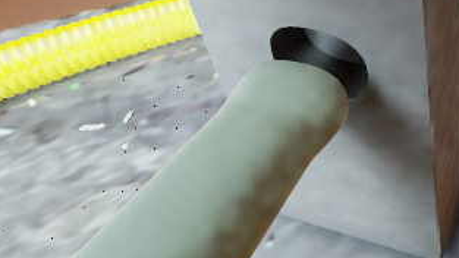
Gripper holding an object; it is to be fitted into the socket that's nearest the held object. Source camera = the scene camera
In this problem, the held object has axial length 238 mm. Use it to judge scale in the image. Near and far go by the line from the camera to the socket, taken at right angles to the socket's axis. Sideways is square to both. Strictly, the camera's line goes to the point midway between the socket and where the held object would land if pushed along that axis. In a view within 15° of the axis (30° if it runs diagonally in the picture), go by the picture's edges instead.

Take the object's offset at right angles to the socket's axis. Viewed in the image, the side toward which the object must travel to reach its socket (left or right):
Left
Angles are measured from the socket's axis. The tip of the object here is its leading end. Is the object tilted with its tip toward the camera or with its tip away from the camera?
It's tilted 7° with its tip away from the camera.
